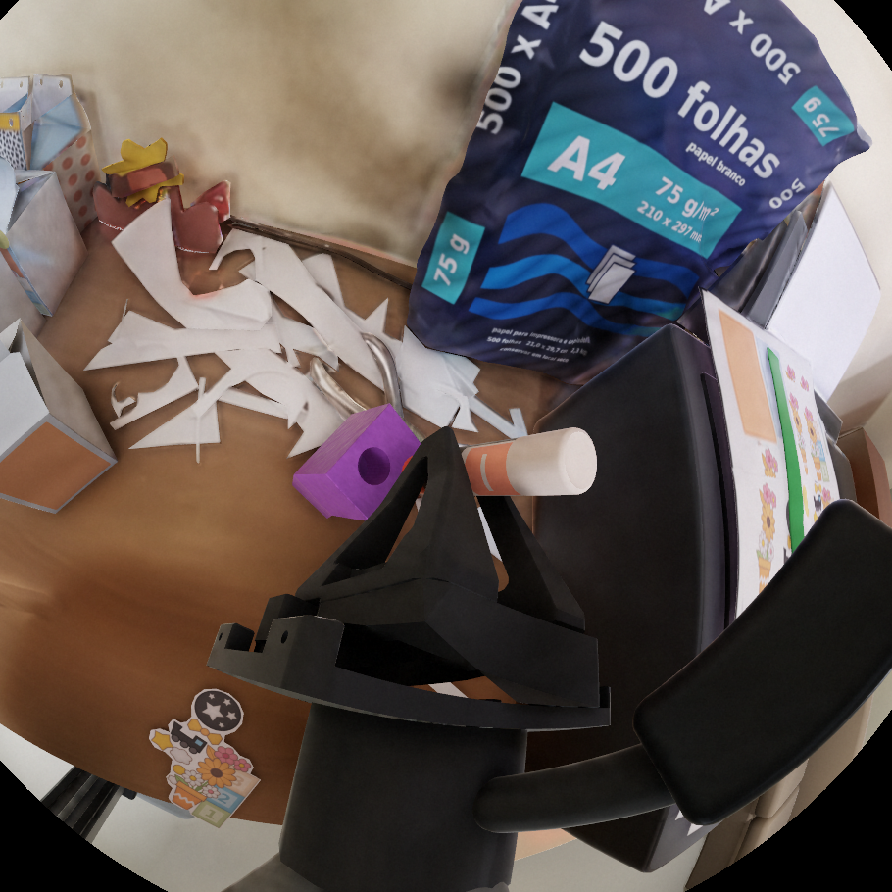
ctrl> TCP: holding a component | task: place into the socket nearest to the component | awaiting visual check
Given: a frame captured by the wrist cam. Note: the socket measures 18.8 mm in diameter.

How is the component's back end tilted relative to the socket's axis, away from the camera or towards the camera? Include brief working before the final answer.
Leading end at [417, 473]
50 mm back along its center line: [499, 468]
If it were straight, that would be at [511, 468]
The difference has a component of 10.6 px towards the camera
At about 1.86 px/mm, that's 10.6 / 1.86 = 5.7 mm
Its back end leans asin(5.7 / 50) = 7° that way, so its leading end points away from the camera
Answer: Towards
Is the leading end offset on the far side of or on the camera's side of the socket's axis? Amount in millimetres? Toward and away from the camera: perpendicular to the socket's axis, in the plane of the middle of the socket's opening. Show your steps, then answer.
Leading end at [417, 473], socket at [374, 466]
Gap along the axis ≈ 30.1 mm
Pushed straight in, it lands at [378, 475]
Its miss has a component of 4.0 px away from the camera
Scale that way ≈ 1.72 px/mm
Offset = 4.0 / 1.72 = 2.3 mm
Answer: 2.3 mm to the far side
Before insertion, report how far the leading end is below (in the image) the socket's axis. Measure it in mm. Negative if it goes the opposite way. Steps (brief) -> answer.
Leading end at [417, 473], socket at [374, 466]
Gap along the axis ≈ 30.1 mm
Pushed straight in, it lands at [378, 475]
Its miss has a component of 9.3 px down in the image
Scale that way ≈ 2.04 px/mm
Offset = 9.3 / 2.04 = 4.6 mm
Answer: 4.6
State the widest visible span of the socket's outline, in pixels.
38
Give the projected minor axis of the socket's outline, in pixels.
32
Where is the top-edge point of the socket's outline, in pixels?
[373, 447]
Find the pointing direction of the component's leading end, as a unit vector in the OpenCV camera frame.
[-0.55, 0.21, 0.81]
